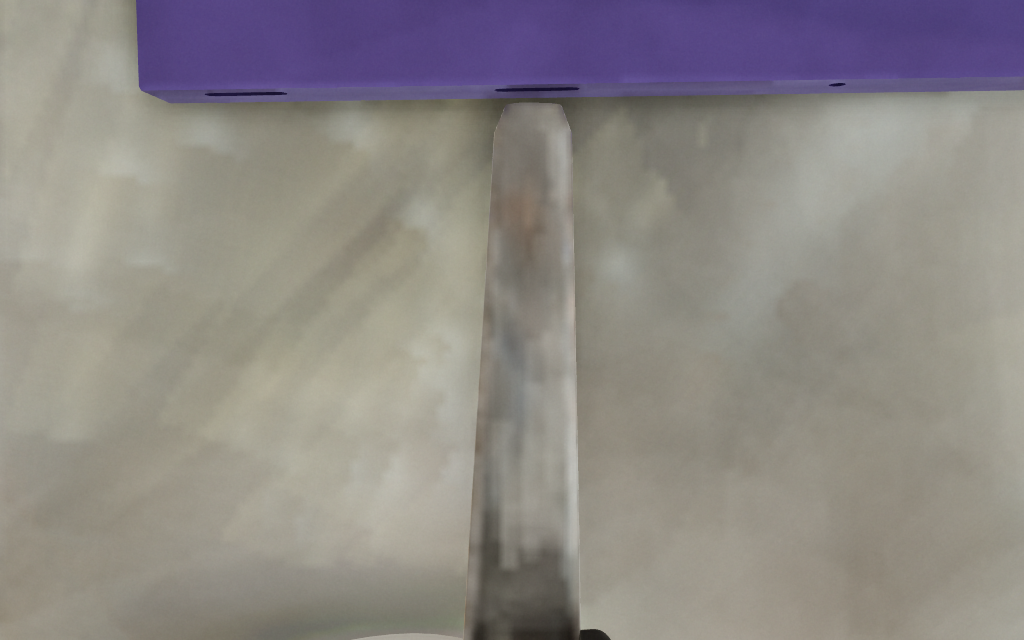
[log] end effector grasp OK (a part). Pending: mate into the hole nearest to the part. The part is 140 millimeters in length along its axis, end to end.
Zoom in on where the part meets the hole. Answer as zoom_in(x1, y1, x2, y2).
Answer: zoom_in(320, 20, 710, 410)
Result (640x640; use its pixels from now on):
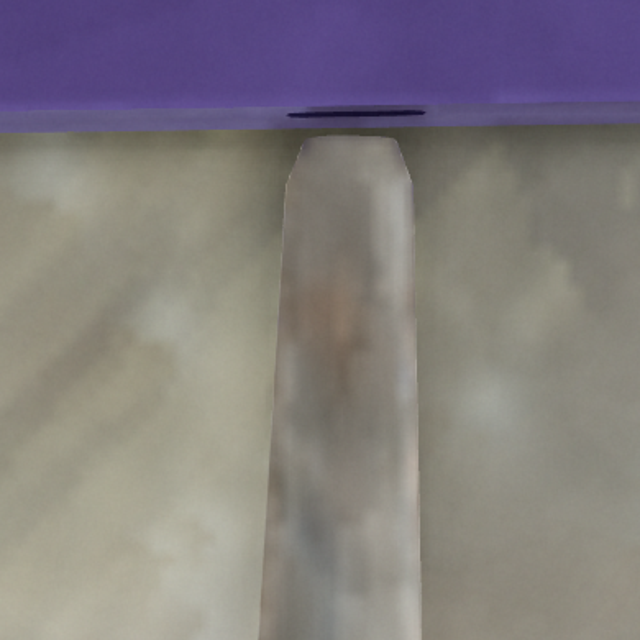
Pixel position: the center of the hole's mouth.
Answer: (355, 114)
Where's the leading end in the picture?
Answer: (350, 138)
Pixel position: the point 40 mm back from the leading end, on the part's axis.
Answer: (340, 601)
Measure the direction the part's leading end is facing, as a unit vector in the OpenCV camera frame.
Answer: [0.02, -0.99, 0.13]
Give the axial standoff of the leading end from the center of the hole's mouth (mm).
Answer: 2.4 mm
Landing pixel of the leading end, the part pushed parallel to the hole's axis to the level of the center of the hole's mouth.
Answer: (350, 110)
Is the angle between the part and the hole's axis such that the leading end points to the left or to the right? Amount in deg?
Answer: Right, 1°
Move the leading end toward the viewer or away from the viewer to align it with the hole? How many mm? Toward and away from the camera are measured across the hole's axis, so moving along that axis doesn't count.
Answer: Away, 1.7 mm
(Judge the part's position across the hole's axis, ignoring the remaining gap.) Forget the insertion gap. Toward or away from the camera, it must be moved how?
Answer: Away from the camera
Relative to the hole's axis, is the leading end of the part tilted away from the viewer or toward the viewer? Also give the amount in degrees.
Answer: Away, 11°
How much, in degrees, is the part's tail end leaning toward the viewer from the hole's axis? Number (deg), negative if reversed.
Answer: 11
